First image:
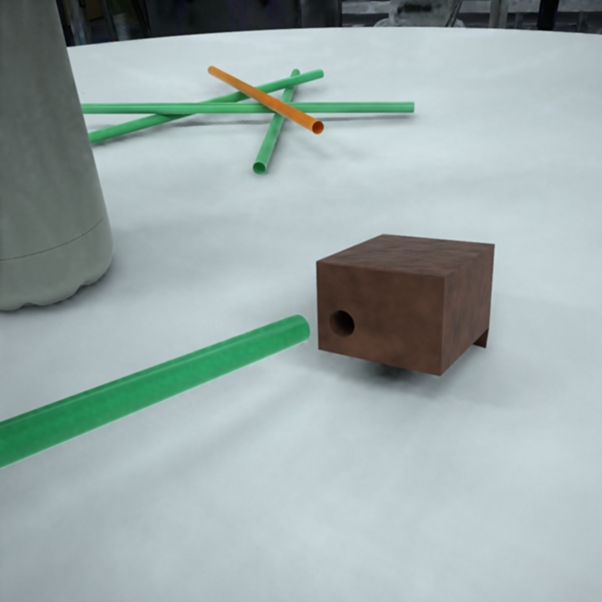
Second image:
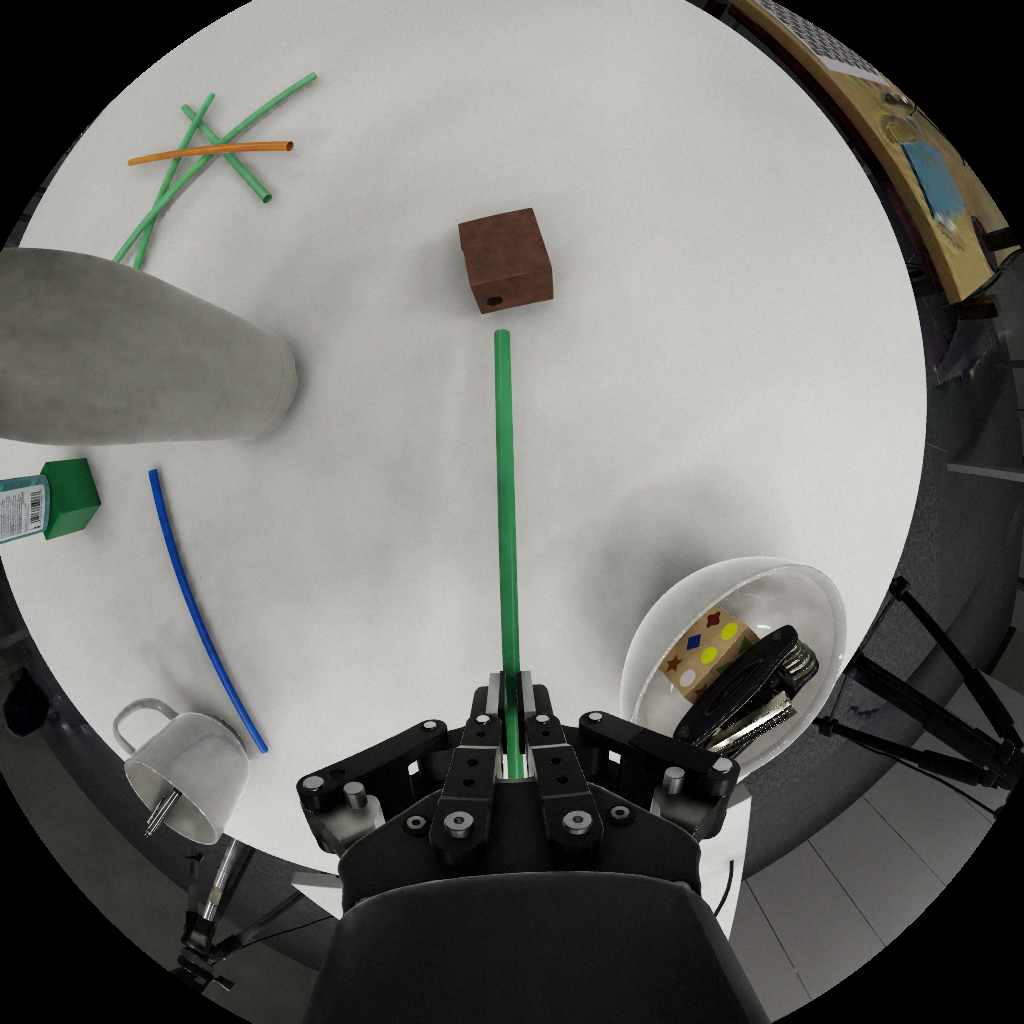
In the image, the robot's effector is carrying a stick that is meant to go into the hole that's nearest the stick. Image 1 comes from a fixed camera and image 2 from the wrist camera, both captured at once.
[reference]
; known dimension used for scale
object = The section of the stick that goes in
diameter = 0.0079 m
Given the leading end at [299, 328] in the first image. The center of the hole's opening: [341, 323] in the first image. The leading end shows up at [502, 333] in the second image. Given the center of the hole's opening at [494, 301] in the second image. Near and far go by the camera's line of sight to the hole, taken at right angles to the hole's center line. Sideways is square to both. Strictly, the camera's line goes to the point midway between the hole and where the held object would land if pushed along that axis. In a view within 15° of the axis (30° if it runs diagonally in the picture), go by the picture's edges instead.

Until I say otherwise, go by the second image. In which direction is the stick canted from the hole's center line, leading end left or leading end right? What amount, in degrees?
Right, 9 degrees
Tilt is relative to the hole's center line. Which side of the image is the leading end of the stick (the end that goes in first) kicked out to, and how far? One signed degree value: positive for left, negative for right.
-9°
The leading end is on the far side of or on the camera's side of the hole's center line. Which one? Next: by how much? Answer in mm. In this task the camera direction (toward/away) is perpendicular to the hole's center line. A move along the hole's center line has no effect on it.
Camera's side, 7 mm
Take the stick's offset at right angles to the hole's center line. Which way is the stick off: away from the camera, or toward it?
toward
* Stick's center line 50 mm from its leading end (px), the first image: [137, 392]
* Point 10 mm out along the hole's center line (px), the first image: [324, 334]
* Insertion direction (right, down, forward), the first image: [0.55, -0.27, 0.79]
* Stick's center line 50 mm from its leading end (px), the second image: [504, 430]
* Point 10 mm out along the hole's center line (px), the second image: [497, 316]
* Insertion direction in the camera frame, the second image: [-0.19, -0.98, 0.06]
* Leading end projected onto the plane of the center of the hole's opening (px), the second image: [493, 294]
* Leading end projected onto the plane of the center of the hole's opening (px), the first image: [343, 303]
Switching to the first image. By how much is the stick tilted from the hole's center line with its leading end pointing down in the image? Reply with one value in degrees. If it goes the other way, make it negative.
6
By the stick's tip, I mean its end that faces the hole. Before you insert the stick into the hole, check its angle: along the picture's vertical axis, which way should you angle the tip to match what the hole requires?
Up
